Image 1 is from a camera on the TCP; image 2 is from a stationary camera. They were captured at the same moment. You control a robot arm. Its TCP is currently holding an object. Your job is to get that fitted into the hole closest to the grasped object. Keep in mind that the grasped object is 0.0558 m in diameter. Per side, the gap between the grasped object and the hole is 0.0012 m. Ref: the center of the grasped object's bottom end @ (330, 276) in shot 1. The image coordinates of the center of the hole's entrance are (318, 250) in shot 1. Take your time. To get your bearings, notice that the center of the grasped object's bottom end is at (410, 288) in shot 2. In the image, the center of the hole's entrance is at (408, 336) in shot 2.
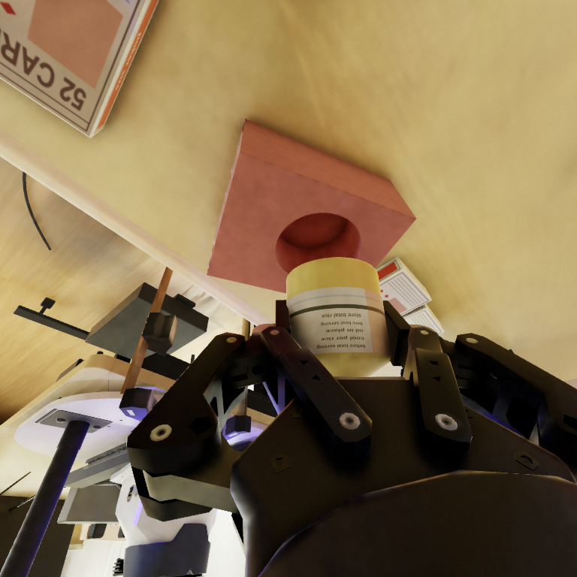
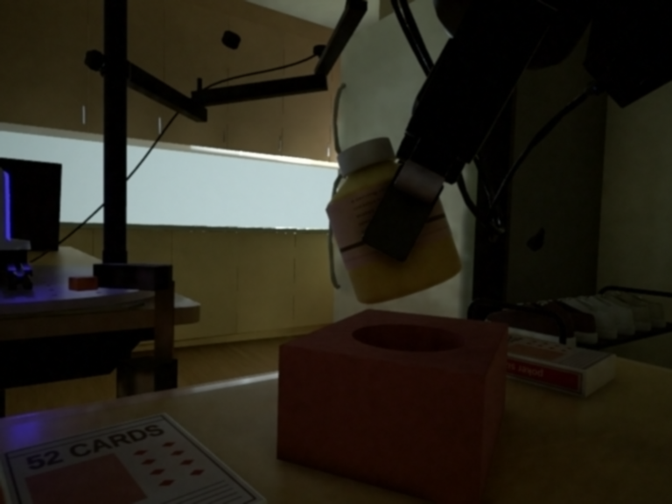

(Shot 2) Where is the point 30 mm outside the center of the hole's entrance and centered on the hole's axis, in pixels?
(410, 277)

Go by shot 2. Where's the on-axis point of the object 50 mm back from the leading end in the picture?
(378, 193)

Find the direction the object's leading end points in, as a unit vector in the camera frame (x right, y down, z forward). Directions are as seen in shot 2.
[0.32, 0.95, -0.01]

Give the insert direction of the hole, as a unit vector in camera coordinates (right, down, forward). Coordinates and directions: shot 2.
[-0.03, 1.00, 0.05]

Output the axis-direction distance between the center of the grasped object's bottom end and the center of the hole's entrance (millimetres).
25 mm

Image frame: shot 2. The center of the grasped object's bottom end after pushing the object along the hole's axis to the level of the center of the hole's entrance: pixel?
(409, 338)

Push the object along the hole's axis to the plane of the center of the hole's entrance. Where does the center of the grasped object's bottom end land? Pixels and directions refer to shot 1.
(324, 250)

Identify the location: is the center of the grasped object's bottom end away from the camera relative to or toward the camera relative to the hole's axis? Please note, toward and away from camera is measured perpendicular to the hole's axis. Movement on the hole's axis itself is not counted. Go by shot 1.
away

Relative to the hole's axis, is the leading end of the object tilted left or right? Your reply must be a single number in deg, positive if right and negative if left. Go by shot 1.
8

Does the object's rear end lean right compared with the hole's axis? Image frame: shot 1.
no

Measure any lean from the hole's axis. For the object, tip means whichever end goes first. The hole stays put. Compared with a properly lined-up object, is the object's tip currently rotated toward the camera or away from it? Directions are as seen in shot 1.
The tip is rotated 19° toward the camera.

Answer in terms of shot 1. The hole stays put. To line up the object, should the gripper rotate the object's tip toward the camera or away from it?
Rotate the tip 19° away from the camera.
